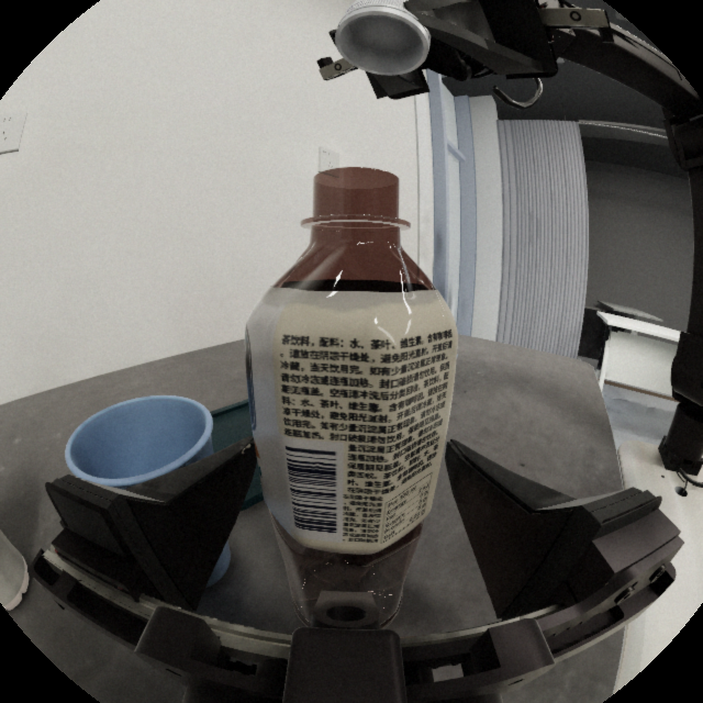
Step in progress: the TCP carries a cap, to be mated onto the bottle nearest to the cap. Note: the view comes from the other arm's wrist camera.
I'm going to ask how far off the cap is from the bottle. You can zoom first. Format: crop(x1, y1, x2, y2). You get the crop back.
crop(240, 0, 540, 300)
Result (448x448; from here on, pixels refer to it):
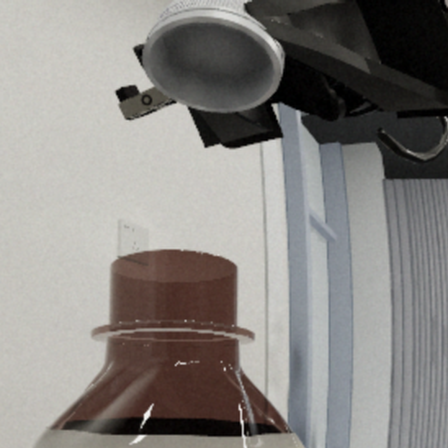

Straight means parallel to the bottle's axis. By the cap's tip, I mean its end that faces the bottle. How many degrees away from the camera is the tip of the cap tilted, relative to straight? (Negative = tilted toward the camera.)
-11°

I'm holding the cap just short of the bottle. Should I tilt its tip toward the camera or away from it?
Away from the camera.

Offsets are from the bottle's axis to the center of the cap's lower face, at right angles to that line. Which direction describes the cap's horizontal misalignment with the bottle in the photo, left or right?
Right

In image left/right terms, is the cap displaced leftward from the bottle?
No
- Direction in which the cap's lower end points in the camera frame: [-0.20, 0.97, 0.11]
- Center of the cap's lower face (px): (210, 68)
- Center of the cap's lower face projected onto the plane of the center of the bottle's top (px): (211, 265)
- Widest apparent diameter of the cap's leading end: 141 px
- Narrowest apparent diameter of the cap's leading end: 94 px

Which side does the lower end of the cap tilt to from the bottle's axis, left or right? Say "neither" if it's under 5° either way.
Left

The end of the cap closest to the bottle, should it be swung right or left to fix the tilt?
It should be swung right.
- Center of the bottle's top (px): (174, 267)
